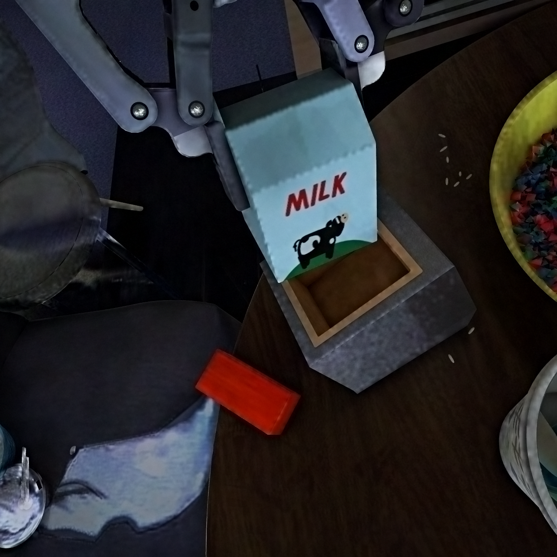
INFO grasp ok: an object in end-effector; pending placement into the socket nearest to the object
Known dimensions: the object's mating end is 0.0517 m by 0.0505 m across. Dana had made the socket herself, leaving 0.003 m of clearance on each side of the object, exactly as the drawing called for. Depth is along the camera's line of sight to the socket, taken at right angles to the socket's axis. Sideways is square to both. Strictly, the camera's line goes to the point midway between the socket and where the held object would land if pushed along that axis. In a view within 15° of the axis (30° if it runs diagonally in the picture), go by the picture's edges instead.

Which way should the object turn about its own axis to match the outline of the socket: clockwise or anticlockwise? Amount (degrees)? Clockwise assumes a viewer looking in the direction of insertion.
Clockwise, 1°
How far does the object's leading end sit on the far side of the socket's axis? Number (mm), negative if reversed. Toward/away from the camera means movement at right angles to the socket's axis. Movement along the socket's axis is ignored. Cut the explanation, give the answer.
8
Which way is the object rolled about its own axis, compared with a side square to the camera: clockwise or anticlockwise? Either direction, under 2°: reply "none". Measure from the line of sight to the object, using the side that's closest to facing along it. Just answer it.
Anticlockwise
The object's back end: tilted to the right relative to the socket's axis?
Yes
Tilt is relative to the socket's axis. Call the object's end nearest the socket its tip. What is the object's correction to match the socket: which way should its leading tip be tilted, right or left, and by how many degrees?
Right, 23 degrees
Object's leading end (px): (306, 229)
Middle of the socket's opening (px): (338, 267)
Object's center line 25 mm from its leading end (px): (299, 191)
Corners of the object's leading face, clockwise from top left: (244, 219), (331, 184), (377, 241), (277, 284)
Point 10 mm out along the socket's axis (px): (330, 259)
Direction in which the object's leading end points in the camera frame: [0.19, 0.62, 0.76]
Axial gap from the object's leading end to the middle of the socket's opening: 30 mm
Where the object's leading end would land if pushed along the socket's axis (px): (332, 256)
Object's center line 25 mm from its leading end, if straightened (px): (280, 202)
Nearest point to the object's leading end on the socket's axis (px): (312, 241)
